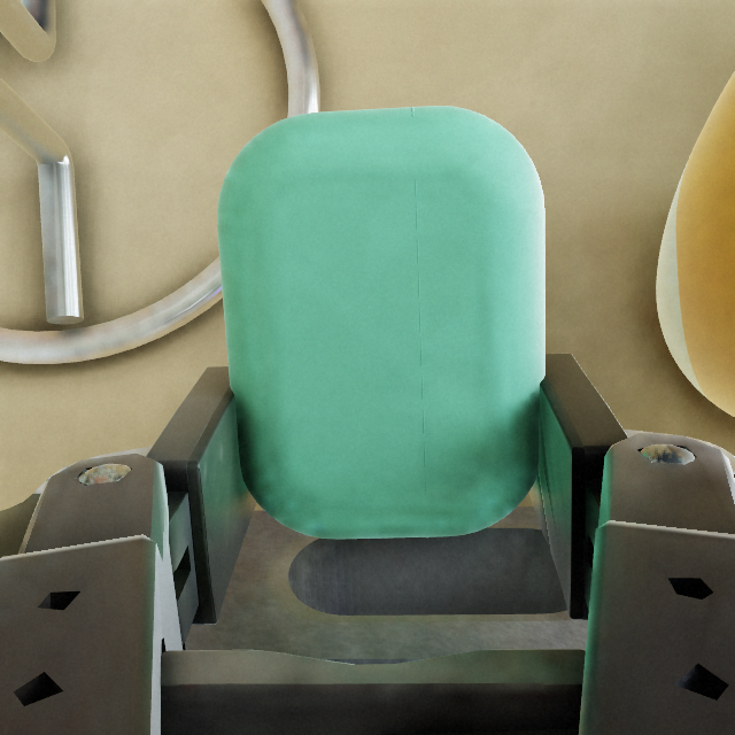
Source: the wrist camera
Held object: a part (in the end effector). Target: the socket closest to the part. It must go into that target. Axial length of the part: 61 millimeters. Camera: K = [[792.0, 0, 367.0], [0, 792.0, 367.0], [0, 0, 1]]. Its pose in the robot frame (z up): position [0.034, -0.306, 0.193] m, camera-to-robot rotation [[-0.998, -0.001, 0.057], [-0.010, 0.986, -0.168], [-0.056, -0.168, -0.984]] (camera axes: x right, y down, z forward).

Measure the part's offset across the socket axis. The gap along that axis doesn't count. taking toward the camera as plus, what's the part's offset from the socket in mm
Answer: +4.9 mm
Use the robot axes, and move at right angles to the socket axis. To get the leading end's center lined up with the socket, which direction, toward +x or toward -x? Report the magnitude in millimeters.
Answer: 7.2 mm -x
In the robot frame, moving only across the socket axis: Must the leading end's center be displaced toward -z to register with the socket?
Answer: Yes
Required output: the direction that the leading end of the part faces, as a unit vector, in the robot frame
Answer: [-0.03, 0.93, -0.35]
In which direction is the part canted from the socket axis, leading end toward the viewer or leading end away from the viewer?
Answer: Toward
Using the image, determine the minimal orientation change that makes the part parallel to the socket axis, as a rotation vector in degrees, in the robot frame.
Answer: [-6, 0, 0]
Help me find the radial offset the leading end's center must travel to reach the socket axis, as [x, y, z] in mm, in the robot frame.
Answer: [-7.2, -2.4, -4.3]
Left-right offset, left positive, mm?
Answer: 7.2 mm
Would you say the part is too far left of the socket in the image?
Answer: Yes
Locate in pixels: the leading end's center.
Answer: (392,531)
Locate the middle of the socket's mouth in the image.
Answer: (440,567)
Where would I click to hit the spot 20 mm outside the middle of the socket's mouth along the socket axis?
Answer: (438,451)
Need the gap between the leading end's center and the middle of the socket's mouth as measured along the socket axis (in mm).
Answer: 9.3
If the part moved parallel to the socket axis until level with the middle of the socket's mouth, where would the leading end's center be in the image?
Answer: (394,585)
